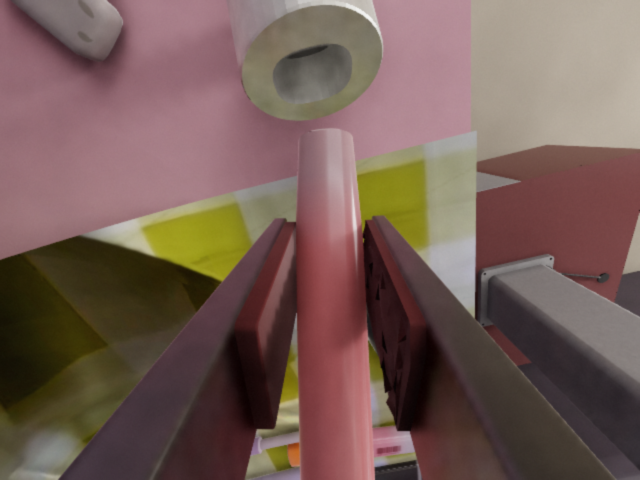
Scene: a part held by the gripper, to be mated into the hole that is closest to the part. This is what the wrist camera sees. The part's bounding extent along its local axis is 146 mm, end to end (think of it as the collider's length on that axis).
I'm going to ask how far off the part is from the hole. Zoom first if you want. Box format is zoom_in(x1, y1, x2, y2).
zoom_in(160, 0, 540, 380)
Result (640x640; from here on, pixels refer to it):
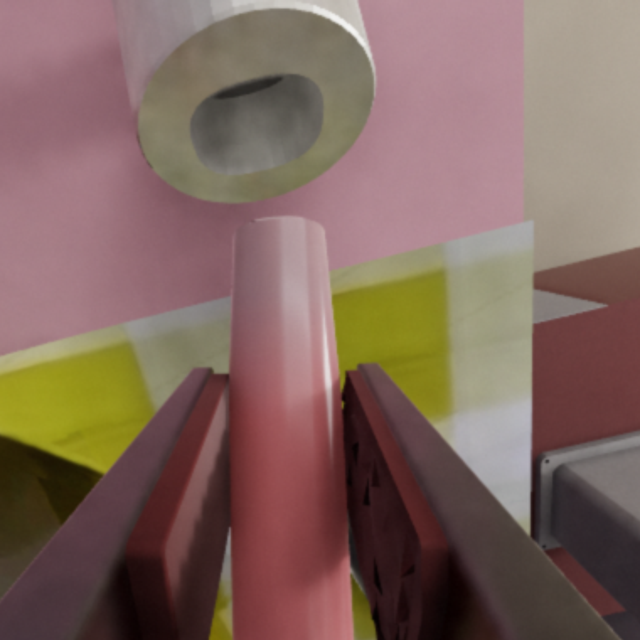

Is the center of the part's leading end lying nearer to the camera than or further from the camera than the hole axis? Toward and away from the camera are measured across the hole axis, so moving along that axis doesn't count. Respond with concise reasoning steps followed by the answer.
Leading end at (278, 231), hole at (258, 131)
Gap along the axis ≈ 15.1 mm
Pushed straight in, it lands at (261, 155)
Its miss has a component of 24.2 px further from the camera
Scale that way ≈ 4.08 px/mm
Offset = 24.2 / 4.08 = 5.9 mm
Final answer: Further

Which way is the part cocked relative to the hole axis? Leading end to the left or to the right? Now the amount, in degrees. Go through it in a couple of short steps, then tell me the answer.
Leading end at (278, 231)
50 mm back along its center line: (288, 519)
If it were straight, that would be at (340, 513)
The difference has a component of 51.9 px to the left
At about 6.07 px/mm, that's 51.9 / 6.07 = 8.6 mm
Its tail end leans asin(8.6 / 50) = 10° that way, so its leading end points to the right
Final answer: Right, 10°

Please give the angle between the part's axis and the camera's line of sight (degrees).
62°

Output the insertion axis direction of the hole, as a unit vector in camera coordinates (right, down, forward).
[-0.20, -0.97, 0.12]

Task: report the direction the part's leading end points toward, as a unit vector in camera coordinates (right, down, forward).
[-0.03, -0.99, 0.11]

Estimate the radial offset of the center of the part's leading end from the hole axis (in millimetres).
5.9 mm
